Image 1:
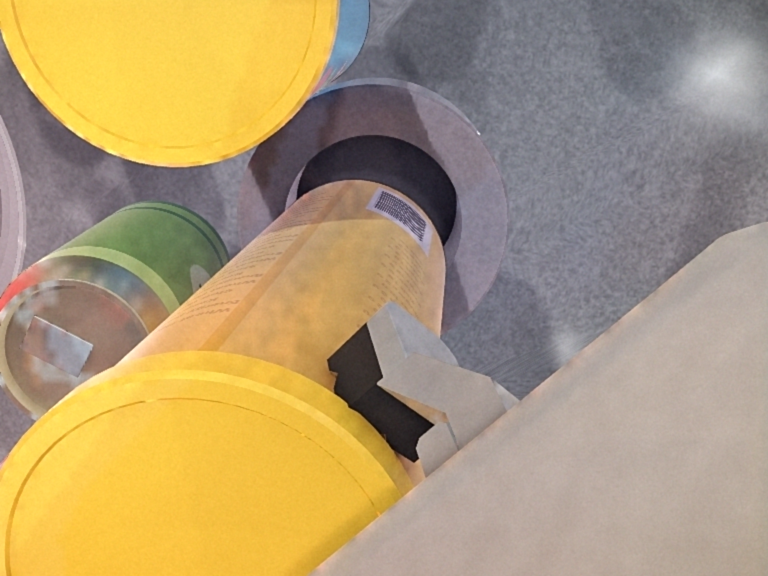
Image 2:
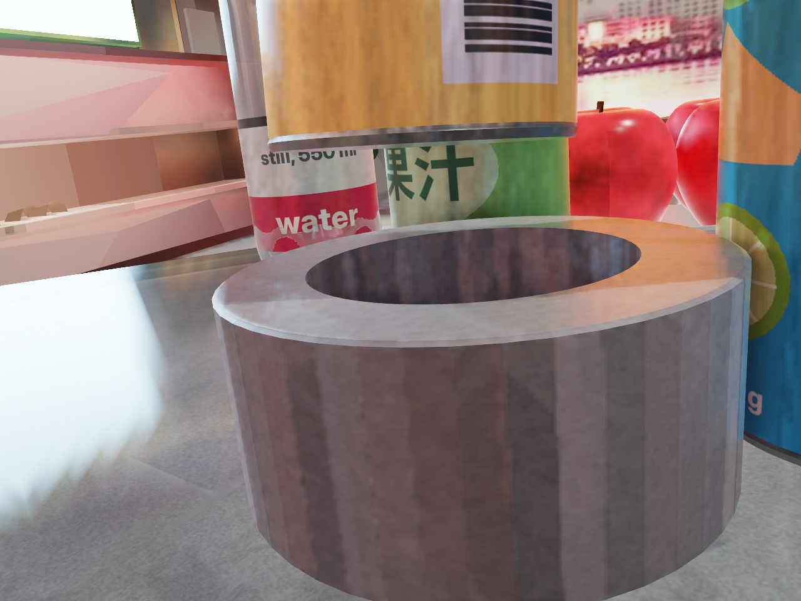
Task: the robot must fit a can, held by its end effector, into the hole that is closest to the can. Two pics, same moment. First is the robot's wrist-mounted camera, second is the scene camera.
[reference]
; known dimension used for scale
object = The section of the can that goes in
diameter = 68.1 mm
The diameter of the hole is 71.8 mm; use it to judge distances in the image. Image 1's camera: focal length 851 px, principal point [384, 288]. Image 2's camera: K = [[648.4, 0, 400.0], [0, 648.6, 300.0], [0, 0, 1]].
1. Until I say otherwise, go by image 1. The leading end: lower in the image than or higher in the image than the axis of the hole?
lower
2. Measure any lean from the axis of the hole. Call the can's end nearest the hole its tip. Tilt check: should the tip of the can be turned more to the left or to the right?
left
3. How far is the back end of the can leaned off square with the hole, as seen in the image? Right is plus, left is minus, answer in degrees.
-4°
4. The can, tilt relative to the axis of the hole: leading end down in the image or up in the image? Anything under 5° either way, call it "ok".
ok
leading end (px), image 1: [356, 267]
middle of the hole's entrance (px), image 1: [372, 224]
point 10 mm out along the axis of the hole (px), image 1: [372, 230]
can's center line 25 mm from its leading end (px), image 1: [348, 284]
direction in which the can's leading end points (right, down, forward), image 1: [0.09, -0.27, 0.96]
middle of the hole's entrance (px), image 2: [468, 257]
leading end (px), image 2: [421, 145]
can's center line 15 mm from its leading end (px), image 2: [418, 75]
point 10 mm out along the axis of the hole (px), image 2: [464, 212]
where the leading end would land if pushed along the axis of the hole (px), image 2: [431, 252]
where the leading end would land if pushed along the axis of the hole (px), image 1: [360, 251]
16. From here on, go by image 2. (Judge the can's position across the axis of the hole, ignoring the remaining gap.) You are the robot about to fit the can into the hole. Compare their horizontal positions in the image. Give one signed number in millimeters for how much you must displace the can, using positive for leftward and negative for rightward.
-8.3 mm
